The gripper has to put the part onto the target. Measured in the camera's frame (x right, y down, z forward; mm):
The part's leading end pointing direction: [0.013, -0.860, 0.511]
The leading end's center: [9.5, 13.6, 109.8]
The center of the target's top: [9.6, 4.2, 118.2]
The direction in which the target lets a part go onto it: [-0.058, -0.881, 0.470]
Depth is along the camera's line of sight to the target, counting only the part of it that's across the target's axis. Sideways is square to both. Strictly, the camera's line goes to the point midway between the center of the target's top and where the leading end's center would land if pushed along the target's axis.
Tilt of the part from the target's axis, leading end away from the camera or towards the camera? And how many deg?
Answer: away, 3.1°

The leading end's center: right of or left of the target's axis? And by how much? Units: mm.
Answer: left, 0.5 mm

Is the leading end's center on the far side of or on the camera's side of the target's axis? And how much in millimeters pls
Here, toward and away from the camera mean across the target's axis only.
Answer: camera's side, 3.0 mm

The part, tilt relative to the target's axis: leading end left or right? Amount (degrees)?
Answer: right, 3.7°
